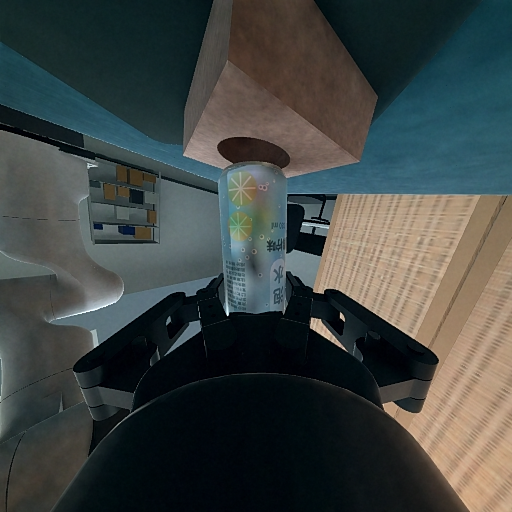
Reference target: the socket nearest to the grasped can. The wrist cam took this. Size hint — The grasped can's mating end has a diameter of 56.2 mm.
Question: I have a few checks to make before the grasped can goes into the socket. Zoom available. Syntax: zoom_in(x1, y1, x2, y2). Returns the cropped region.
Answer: zoom_in(110, 90, 410, 390)
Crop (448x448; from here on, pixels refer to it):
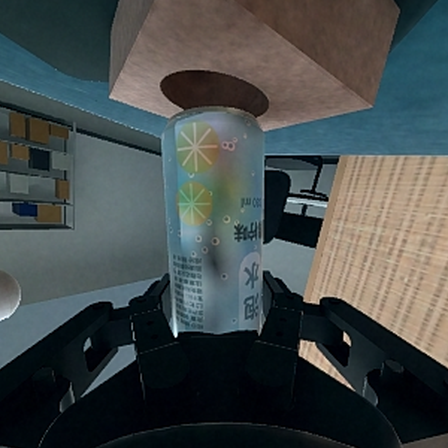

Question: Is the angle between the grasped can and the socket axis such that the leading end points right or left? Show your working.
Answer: Leading end at [212, 124]
50 mm back along its center line: [214, 218]
If it were straight, that would be at [200, 216]
The difference has a component of 13.6 px right
At about 1.71 px/mm, that's 13.6 / 1.71 = 8.0 mm
Its back end leans asin(8.0 / 50) = 9° that way, so its leading end points left
=> Left

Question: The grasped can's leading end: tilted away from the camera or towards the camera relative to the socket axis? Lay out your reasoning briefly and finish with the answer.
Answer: If it were straight, the grasped can would be seen about 75° from end-on
It's seen about 72° from end-on
Its back end leans 75 - 72 = 3° towards the camera, so its leading end points away from the camera
=> Away
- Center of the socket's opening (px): [215, 100]
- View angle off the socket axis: 70 degrees
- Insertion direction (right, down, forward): [0.15, -0.96, -0.22]
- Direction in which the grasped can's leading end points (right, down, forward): [-0.01, -0.98, -0.19]
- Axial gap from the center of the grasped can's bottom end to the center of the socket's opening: 11.7 mm
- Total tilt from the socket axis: 10 degrees
